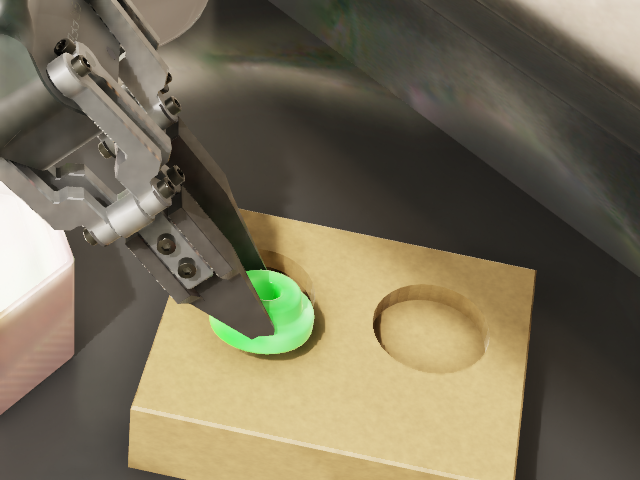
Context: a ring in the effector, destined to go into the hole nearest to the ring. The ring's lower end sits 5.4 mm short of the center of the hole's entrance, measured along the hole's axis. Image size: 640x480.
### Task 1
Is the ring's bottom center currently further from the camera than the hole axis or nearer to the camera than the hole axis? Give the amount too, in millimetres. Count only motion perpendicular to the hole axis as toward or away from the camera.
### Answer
nearer, 18.5 mm

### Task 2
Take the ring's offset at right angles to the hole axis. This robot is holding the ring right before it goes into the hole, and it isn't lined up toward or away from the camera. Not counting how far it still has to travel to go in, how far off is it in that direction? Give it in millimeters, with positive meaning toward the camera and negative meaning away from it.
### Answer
+18.5 mm

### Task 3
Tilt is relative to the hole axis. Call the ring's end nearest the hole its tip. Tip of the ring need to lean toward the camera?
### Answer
No

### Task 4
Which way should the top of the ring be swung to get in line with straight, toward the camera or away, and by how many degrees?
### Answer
Toward the camera, 12°
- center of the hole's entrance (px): [256, 291]
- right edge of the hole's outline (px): [315, 298]
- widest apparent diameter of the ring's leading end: 104 px
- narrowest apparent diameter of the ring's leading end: 61 px
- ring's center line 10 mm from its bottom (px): [264, 297]
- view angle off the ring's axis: 54 degrees
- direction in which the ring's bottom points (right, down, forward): [-0.14, 0.83, 0.54]
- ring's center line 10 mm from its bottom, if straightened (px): [263, 302]
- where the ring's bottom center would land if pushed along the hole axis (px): [259, 334]
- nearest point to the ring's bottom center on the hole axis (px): [258, 279]
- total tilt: 12 degrees
